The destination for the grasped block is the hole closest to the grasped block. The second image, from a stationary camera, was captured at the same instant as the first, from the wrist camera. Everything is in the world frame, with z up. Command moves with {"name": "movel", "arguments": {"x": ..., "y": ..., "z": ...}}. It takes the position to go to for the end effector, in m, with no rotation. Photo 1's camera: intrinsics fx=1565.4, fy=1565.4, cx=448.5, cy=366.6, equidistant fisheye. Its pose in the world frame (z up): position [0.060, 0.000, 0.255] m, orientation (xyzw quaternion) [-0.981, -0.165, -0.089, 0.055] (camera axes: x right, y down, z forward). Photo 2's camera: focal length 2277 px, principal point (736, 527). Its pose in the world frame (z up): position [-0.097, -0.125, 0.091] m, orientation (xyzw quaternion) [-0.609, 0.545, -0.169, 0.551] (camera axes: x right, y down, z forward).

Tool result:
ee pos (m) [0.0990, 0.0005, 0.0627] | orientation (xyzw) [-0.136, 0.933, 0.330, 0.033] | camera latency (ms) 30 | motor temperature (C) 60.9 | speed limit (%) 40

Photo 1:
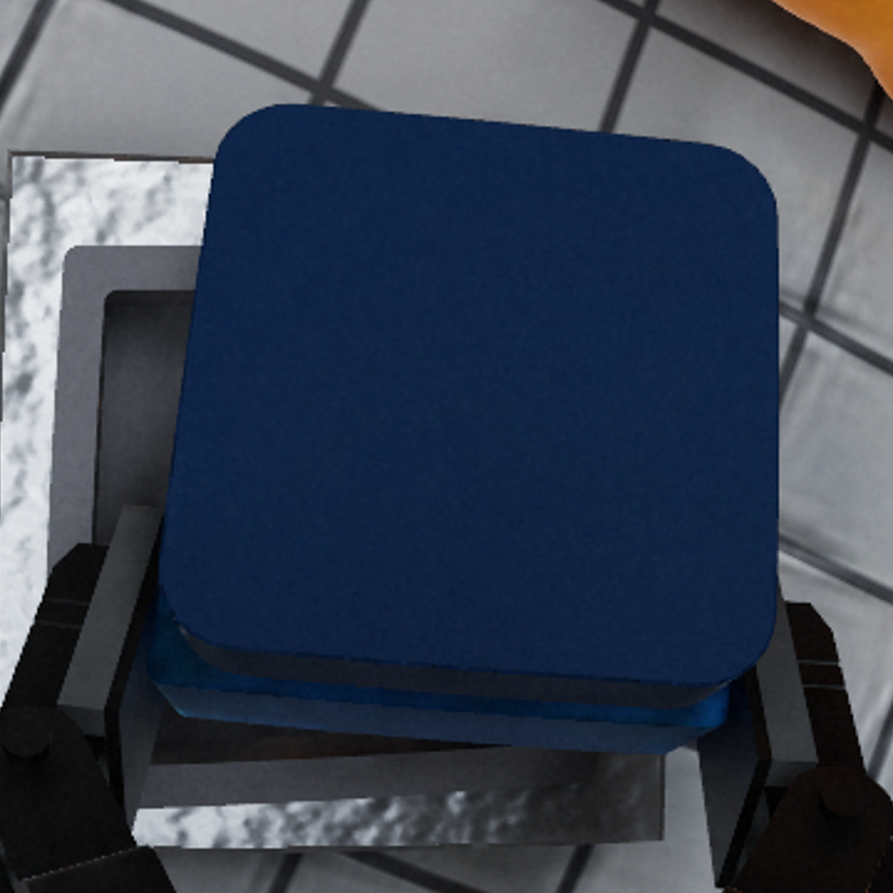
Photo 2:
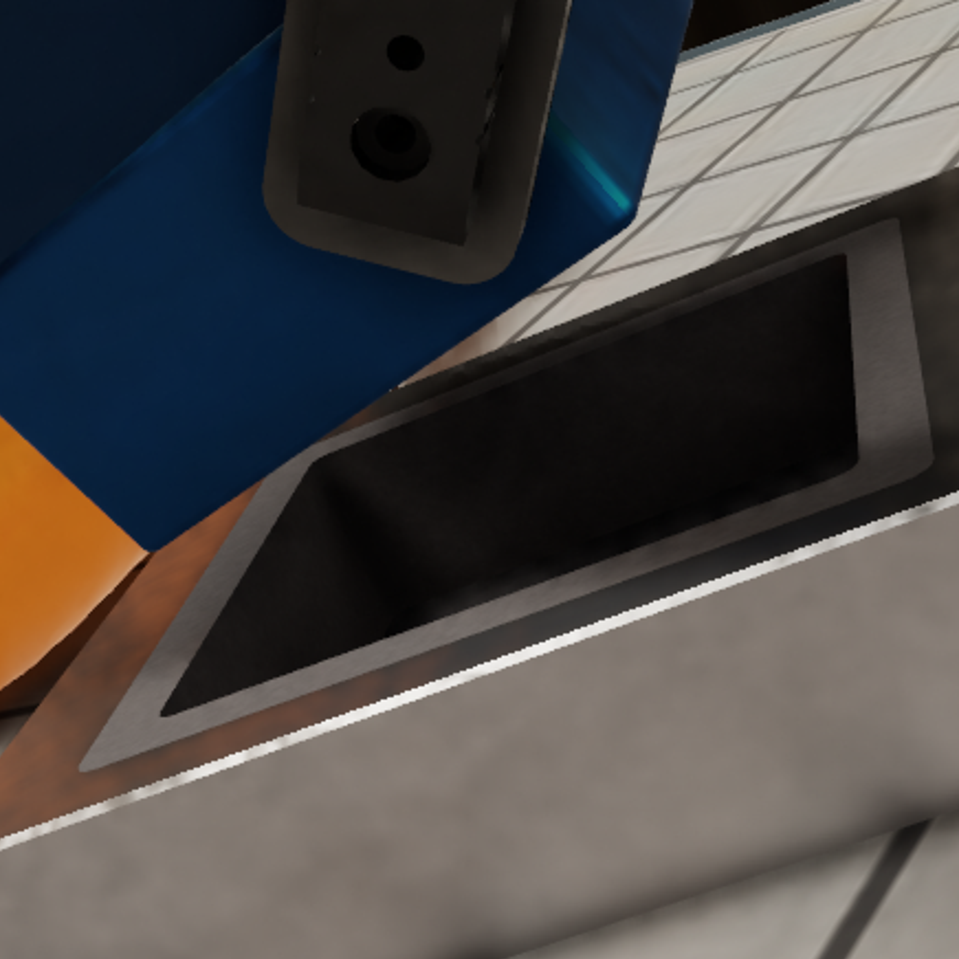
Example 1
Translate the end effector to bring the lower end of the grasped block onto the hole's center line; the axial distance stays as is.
{"name": "movel", "arguments": {"x": 0.0858, "y": -0.0079, "z": 0.0627}}
